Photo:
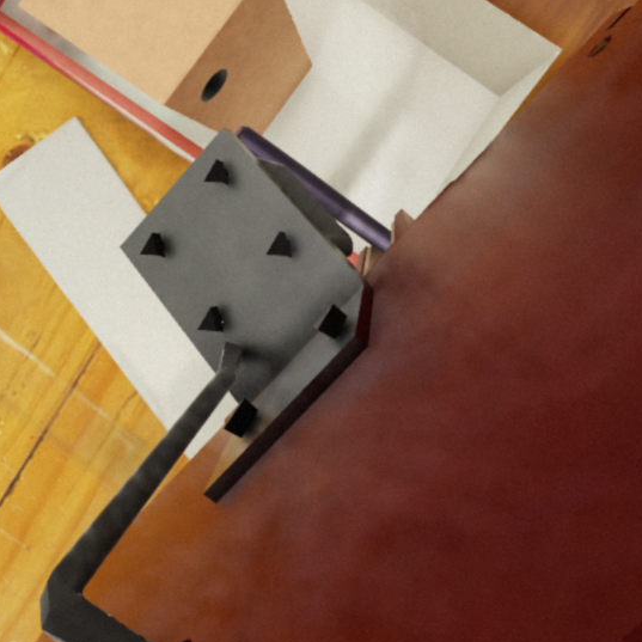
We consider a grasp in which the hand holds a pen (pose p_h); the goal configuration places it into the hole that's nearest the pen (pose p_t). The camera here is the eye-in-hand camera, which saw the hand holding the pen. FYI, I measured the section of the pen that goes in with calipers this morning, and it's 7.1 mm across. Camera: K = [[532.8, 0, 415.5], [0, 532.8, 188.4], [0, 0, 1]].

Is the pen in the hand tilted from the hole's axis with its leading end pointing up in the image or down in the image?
up
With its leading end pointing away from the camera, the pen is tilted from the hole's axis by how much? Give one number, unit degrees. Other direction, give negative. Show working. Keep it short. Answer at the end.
If it were straight, the pen would be seen about 74° from end-on
It's seen about 101° from end-on
Its back end leans 101 - 74 = 27° away from the camera, so its leading end points towards the camera
=> -27
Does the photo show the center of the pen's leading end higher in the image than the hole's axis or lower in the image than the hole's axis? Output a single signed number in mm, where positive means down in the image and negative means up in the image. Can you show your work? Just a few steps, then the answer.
Leading end at [236, 132], hole at [214, 85]
Gap along the axis ≈ 11.9 mm
Pushed straight in, it lands at [199, 106]
Its miss has a component of 26.0 px down in the image
Scale that way ≈ 3.82 px/mm
Offset = 26.0 / 3.82 = 6.8 mm
=> 6.8
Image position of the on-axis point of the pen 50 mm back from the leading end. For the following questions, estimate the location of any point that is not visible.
[372, 231]
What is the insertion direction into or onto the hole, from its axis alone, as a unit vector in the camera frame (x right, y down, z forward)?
[-0.82, -0.57, -0.04]
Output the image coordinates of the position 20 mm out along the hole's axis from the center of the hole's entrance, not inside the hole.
[277, 129]
